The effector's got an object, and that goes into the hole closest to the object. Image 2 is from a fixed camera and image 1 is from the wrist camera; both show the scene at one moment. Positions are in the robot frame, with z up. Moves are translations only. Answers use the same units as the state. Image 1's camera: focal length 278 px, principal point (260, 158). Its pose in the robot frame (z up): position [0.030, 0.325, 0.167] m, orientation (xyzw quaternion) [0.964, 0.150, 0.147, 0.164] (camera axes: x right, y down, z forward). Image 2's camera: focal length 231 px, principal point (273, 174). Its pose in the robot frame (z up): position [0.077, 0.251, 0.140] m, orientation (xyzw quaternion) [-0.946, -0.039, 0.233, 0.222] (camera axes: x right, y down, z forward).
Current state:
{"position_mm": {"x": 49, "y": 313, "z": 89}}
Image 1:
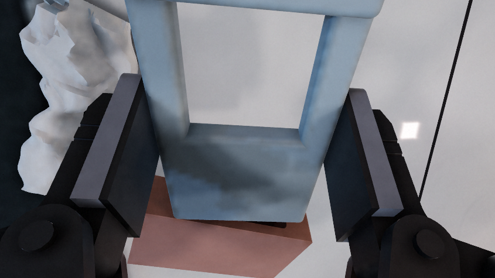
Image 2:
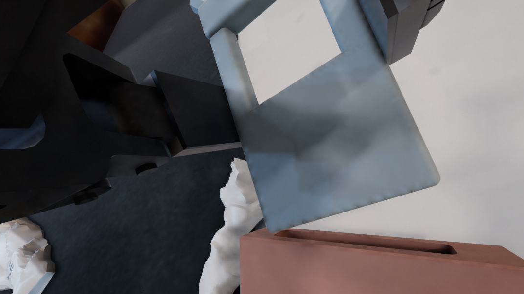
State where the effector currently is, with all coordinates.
{"x": 49, "y": 313, "z": 89}
